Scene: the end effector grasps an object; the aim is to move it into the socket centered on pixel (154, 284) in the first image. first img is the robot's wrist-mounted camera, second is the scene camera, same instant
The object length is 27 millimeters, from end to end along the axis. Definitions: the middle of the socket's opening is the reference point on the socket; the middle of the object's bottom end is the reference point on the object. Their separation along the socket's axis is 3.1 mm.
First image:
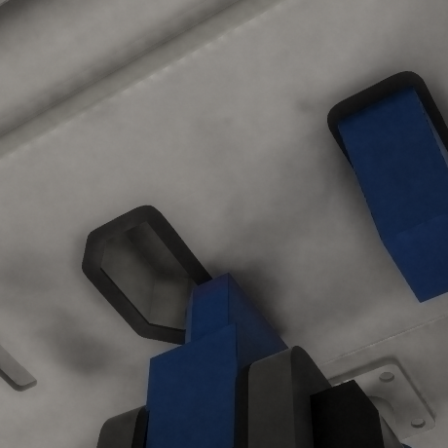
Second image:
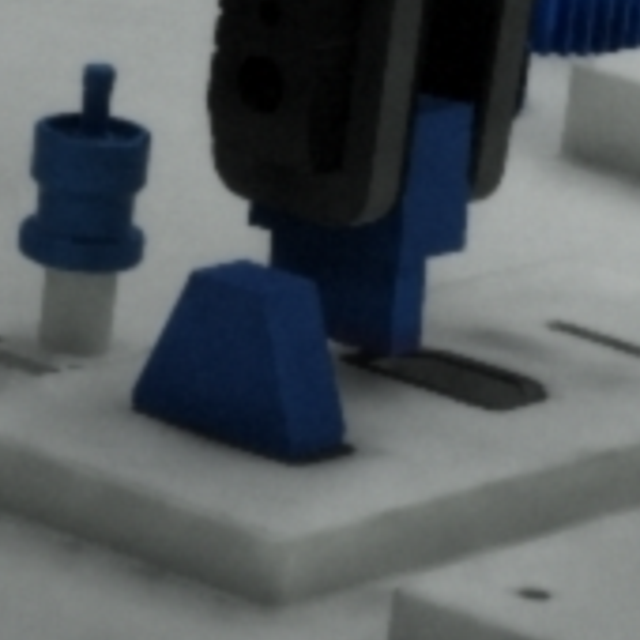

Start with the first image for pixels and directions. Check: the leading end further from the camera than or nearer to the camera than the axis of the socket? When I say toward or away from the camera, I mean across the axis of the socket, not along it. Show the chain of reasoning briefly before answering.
The first image: leading end at [237, 325], socket at [154, 284]
The second image: leading end at [348, 336], socket at [452, 375]
Let g be the gap along the axis, d the offset away from the first image's camera, and s the offset to the right in the first image
s ≈ 11.4 mm
In the first image it looks 3.9 mm out along the axis: 0.65 g + 0.76 d - 0.06 s = 3.9
In the second image it looks 2.8 mm out along the axis: 0.96 g + 0.26 d - 0.09 s = 2.8
Solving: g = 3.1 mm, d = 3.4 mm
=> further
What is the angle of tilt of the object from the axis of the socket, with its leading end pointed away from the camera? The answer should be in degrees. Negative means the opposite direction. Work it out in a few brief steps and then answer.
If it were straight, the object would be seen about 43° from end-on
It's seen about 47° from end-on
Its back end leans 47 - 43 = 4° further from the camera, so its leading end points nearer to the camera
=> -4
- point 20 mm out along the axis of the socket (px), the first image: [138, 398]
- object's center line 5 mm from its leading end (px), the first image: [237, 353]
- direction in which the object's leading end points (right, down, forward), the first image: [0.01, -0.62, 0.78]
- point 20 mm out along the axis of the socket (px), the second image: [474, 201]
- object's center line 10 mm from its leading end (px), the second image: [355, 247]
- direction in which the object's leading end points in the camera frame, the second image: [-0.08, 0.98, 0.20]
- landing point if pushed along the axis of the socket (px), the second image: [345, 363]
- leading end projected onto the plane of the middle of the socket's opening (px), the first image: [237, 309]
